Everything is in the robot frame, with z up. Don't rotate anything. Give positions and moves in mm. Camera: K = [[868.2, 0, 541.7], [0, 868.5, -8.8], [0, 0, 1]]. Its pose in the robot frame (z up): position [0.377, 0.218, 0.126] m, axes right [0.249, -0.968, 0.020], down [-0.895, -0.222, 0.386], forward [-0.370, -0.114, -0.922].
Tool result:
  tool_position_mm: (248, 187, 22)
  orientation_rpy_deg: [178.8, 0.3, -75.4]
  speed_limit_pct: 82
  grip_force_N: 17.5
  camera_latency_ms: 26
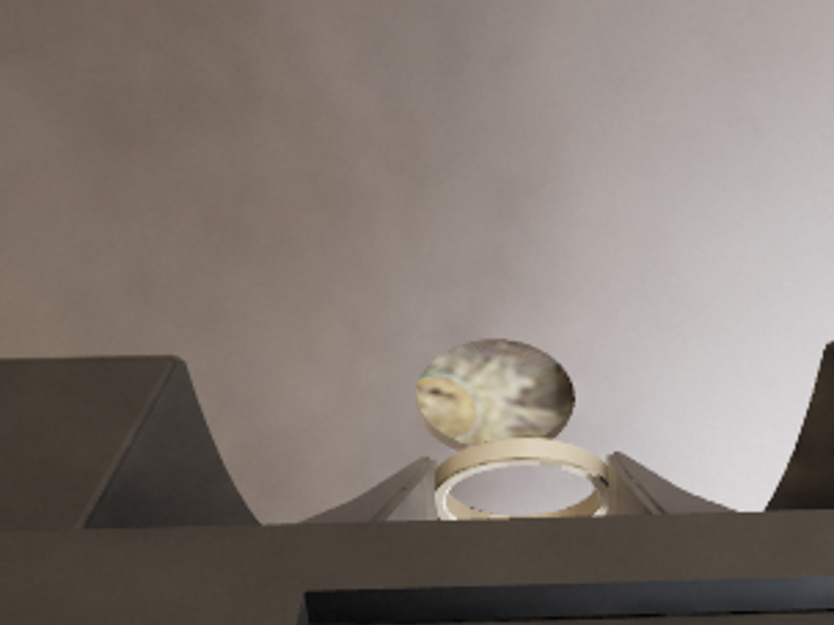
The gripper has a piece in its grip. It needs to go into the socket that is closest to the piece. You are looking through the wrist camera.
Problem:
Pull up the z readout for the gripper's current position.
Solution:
22 mm
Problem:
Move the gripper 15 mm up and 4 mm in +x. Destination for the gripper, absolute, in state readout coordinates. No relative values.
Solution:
(252, 187, 37)
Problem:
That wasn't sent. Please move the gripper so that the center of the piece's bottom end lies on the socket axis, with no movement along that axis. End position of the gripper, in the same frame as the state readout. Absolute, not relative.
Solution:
(244, 191, 22)
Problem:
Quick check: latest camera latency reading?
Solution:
26 ms
